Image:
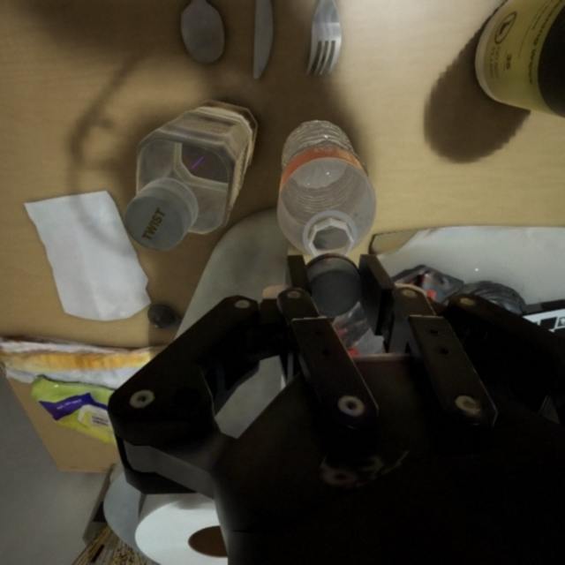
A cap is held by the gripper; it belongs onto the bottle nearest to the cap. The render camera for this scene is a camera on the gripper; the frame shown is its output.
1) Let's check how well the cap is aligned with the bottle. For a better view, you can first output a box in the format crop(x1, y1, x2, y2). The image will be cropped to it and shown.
crop(260, 180, 390, 310)
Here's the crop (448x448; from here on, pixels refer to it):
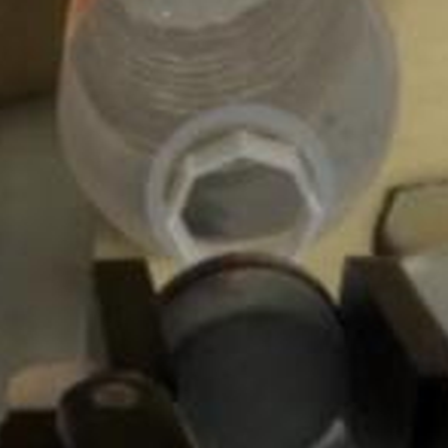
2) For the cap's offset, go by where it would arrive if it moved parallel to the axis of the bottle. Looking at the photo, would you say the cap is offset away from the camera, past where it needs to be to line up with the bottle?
Yes
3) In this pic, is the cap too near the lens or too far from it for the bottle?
Too far
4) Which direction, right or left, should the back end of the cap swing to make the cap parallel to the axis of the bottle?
left
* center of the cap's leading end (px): (238, 352)
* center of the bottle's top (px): (244, 219)
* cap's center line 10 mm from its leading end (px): (250, 387)
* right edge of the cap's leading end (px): (346, 329)
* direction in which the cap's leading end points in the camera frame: [-0.05, -0.46, 0.88]
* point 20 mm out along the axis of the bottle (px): (255, 281)
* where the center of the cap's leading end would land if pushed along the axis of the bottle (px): (221, 235)
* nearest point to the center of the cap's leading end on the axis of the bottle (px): (264, 334)
